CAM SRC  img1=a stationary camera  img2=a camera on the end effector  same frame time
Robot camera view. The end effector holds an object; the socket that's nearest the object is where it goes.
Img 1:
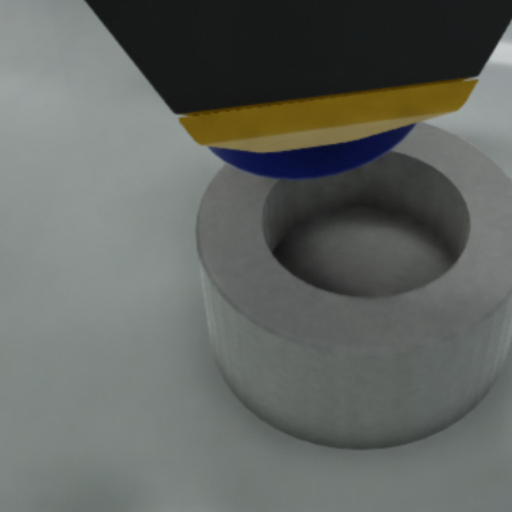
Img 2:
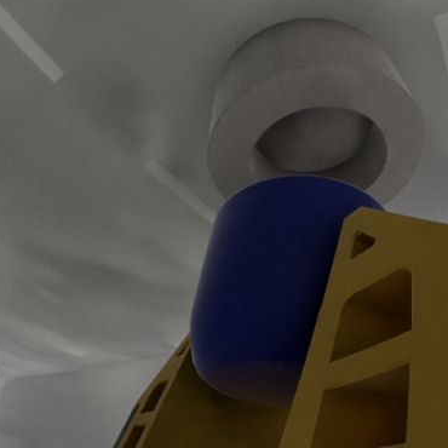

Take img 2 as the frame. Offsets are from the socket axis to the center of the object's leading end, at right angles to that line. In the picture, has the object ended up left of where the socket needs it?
Yes
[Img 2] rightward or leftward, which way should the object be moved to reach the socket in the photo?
rightward
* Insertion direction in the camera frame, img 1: [-0.09, 0.72, 0.69]
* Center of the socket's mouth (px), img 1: (367, 216)
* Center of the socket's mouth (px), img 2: (320, 163)
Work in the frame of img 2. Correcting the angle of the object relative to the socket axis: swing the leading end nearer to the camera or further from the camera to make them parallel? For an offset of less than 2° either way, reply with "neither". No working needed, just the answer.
Nearer
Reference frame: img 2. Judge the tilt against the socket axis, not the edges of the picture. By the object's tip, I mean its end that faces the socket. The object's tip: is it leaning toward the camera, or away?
away
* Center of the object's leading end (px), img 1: (313, 100)
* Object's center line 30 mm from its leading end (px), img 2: (299, 352)
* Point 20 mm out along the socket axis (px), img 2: (329, 212)
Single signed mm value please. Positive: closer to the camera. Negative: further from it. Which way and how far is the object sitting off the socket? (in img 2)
8
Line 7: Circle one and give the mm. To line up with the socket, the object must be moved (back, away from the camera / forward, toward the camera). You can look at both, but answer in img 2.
Back, away from the camera, 8 mm
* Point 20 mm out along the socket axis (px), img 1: (370, 146)
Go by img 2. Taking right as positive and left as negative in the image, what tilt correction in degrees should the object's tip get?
-7°
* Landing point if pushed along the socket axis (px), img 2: (292, 149)
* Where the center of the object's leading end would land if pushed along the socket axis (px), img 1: (314, 223)
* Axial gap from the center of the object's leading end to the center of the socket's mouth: 33 mm
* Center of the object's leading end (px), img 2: (303, 237)
